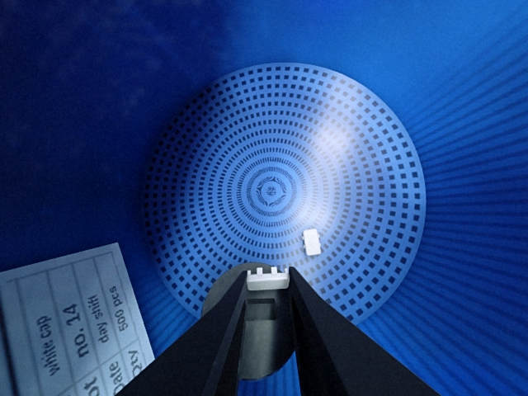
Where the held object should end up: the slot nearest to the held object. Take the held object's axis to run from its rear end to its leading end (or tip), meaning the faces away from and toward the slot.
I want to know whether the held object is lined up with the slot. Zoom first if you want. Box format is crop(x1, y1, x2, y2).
crop(200, 220, 320, 340)
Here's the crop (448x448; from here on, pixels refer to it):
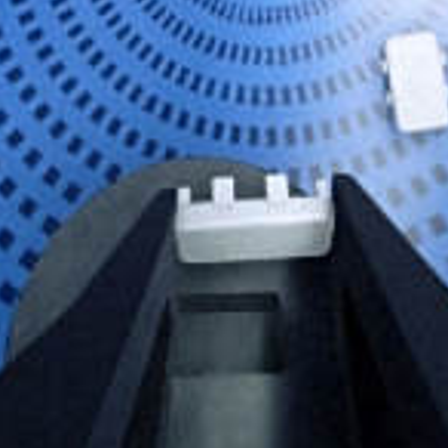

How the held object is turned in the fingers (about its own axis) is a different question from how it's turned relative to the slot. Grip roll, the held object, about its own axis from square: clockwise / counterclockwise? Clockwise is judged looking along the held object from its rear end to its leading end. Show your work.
Across its leading end, its midline runs from [187, 245] to [320, 237]
Square in the fingers, that would run from [187, 240] to [320, 241]
So it's rolled about 4° counterclockwise
Answer: Counterclockwise

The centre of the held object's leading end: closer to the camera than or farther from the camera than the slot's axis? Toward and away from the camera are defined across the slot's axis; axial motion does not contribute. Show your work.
Leading end at [253, 241], slot at [194, 333]
Gap along the axis ≈ 2.7 mm
Pushed straight in, it lands at [253, 247]
Its miss has a component of 79.5 px farther from the camera
Scale that way ≈ 6.87 px/mm
Offset = 79.5 / 6.87 = 11.6 mm
Answer: Farther

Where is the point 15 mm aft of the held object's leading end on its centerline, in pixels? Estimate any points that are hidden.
[254, 199]

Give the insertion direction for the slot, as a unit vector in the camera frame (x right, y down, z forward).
[0.01, 0.72, 0.69]

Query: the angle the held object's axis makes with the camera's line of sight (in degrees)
22 degrees

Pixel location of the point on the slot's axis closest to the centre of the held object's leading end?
[193, 327]

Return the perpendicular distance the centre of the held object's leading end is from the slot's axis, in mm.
15.5 mm
